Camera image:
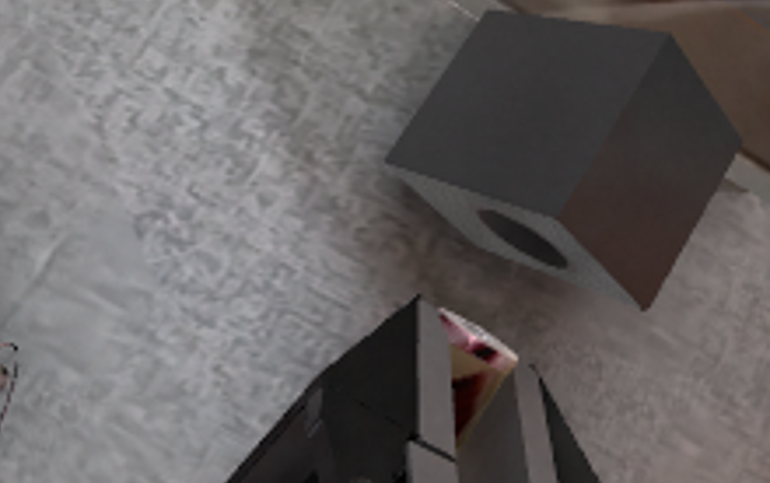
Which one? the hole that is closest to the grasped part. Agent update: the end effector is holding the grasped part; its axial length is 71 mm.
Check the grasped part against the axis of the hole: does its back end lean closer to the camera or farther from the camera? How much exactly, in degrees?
11 degrees farther
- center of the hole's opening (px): [521, 238]
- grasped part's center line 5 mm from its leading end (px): [461, 355]
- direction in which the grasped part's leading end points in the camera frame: [0.53, -0.85, 0.08]
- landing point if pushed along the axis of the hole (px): [532, 240]
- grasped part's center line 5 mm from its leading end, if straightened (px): [461, 355]
